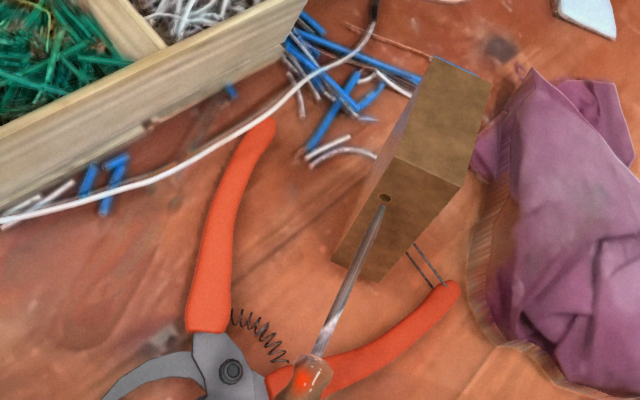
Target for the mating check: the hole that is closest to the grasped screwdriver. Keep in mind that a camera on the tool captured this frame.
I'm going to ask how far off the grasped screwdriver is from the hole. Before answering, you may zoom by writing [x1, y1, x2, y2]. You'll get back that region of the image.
[330, 160, 440, 270]
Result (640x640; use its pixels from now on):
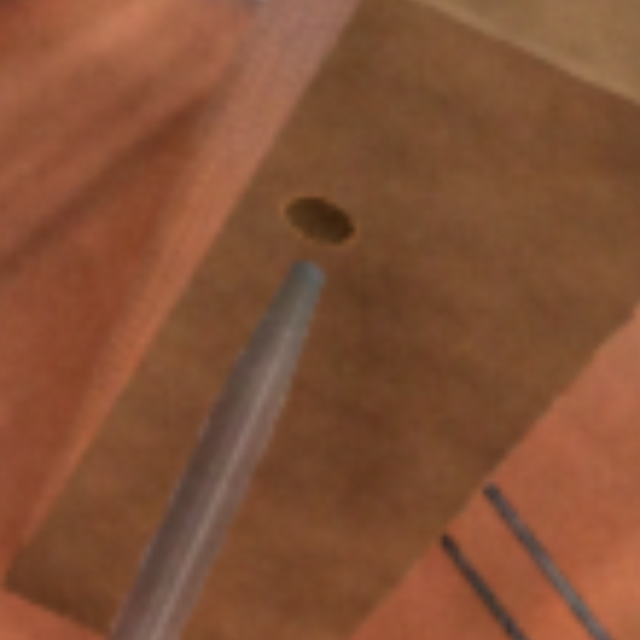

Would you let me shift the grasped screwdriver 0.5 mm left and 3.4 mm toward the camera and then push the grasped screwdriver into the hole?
No. That move goes the wrong way. Swing the grasped screwdriver's tail end 2° right and 10° toward the camera, pivoting on its leading end. Shift the grasped screwdriver 0.5 mm left and 3.4 mm away from the camera. Then guide it straight in.
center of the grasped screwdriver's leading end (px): (308, 270)
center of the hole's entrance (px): (319, 220)
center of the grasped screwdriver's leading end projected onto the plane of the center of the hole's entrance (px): (337, 196)
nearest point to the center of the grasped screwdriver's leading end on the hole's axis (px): (291, 293)
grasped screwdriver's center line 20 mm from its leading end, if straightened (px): (220, 499)
